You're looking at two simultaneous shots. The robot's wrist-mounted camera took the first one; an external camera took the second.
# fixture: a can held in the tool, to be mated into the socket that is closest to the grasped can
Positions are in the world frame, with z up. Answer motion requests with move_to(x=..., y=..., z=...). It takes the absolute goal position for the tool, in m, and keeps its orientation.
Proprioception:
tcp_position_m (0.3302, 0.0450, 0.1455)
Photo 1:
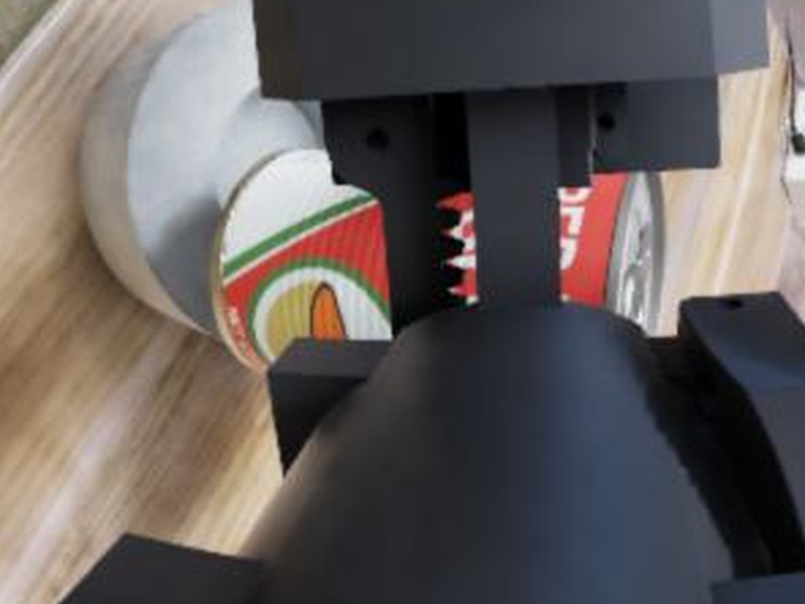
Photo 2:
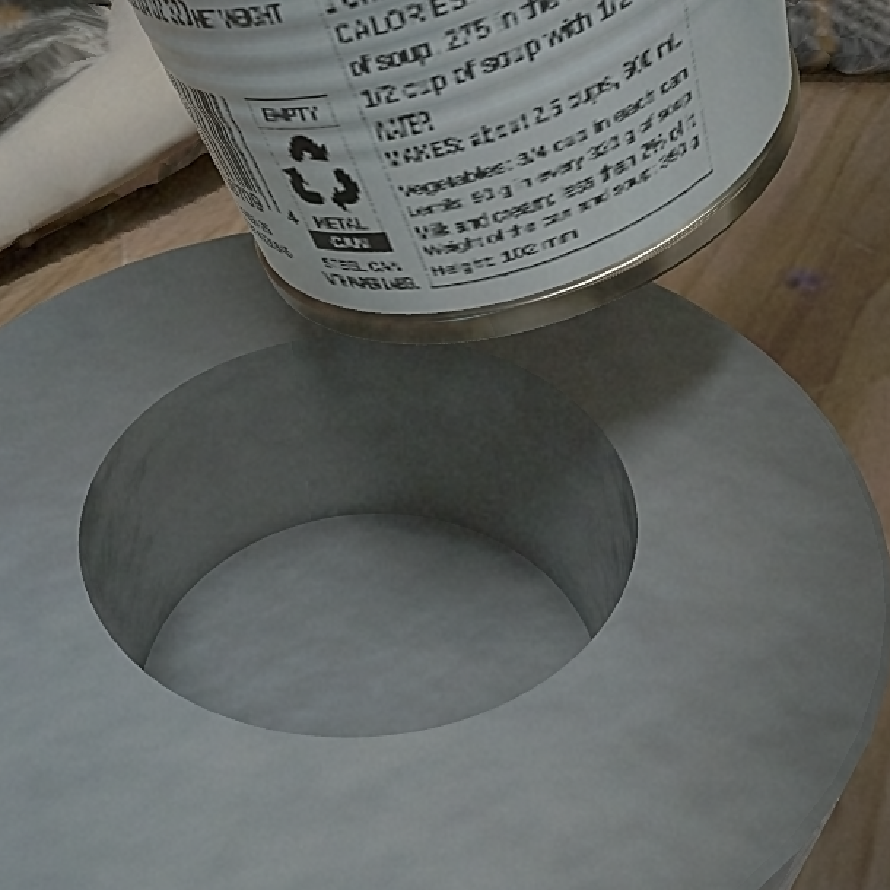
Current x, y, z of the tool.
(0.3302, 0.0450, 0.1455)
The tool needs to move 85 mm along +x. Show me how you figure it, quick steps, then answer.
Now at (0.3302, 0.0450, 0.1455)
Move by (0.0850, 0.0000, 0.0000)
x: 0.3302 + 0.0850 = 0.4152
y: 0.0450 + 0.0000 = 0.0450
z: 0.1455 + 0.0000 = 0.1455
So: move_to(x=0.4152, y=0.0450, z=0.1455)
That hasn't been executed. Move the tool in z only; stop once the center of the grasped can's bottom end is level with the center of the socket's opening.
move_to(x=0.3302, y=0.0450, z=0.1165)
